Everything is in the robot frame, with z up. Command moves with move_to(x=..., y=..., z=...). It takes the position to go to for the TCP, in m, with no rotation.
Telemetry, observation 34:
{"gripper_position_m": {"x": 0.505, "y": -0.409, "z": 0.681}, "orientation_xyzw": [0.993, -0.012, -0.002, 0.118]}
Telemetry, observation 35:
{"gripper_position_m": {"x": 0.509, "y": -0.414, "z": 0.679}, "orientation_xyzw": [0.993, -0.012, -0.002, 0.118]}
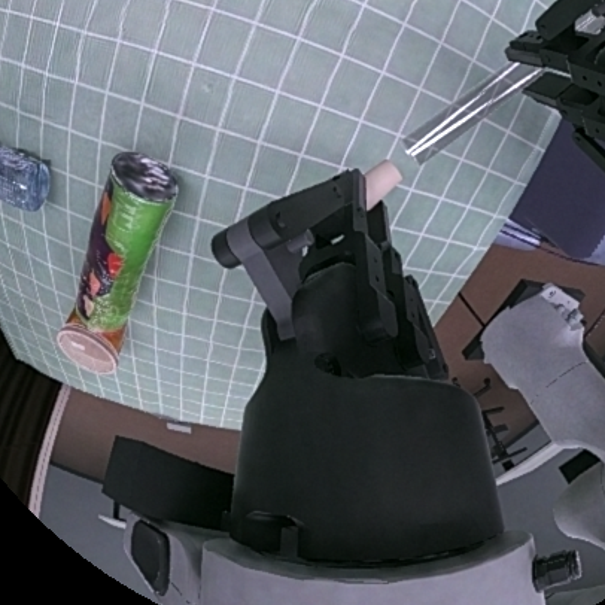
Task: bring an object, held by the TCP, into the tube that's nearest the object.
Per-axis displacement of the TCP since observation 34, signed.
{"x": 0.004, "y": -0.005, "z": -0.002}

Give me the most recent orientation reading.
[0.993, -0.012, -0.002, 0.118]
